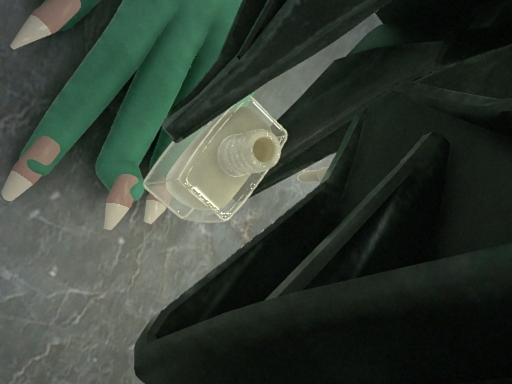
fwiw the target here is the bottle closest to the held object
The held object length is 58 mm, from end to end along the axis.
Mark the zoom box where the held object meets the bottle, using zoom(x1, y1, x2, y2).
zoom(220, 110, 350, 240)
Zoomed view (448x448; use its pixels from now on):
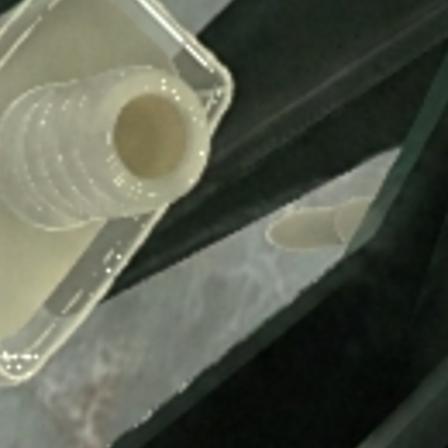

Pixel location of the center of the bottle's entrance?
x=153, y=136

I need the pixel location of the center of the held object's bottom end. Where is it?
x=278, y=233

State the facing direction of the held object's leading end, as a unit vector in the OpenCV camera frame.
[-0.48, 0.05, 0.87]

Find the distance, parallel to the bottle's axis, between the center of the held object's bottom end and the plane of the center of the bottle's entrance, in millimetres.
2 mm

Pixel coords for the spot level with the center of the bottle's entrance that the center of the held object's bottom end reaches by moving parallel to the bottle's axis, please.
x=266, y=235

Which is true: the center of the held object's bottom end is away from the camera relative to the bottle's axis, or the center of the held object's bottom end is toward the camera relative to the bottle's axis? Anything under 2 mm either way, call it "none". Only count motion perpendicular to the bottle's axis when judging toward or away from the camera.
Away

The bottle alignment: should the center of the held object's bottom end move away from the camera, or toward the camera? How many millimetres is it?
Toward, 9 mm

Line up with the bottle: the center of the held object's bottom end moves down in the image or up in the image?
Up

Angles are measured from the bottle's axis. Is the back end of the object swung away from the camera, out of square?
No
